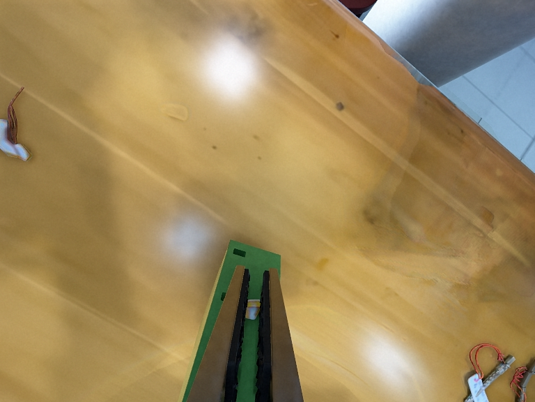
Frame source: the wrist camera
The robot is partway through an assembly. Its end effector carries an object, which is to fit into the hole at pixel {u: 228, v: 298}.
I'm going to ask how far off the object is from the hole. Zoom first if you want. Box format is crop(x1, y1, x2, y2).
crop(190, 270, 290, 370)
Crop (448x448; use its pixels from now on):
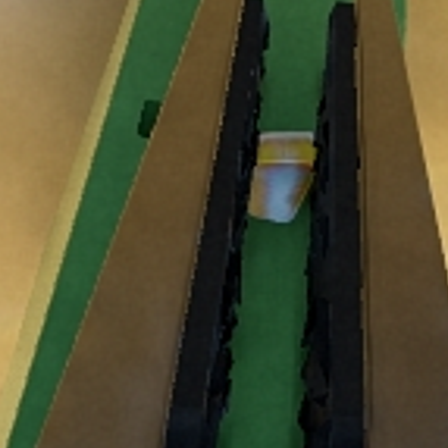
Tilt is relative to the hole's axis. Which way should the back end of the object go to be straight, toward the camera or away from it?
Away from the camera, by 6.7°.
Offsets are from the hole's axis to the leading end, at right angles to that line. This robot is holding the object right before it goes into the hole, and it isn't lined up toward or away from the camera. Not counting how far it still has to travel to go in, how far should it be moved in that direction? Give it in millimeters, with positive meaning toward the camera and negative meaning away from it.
-5 mm
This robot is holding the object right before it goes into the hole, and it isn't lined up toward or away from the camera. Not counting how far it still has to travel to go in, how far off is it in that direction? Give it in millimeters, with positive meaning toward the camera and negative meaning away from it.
+5 mm
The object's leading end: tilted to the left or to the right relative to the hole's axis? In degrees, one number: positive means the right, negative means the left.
+7.0
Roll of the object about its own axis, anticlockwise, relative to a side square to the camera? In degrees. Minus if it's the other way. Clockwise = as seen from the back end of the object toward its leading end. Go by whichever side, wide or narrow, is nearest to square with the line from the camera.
+11.6
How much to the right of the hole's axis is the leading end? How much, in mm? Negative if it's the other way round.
+15
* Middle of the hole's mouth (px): (174, 125)
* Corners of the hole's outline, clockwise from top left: (145, 97), (211, 116), (203, 154), (135, 135)
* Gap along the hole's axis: 2 mm
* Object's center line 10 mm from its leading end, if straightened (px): (297, 164)
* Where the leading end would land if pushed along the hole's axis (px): (264, 221)
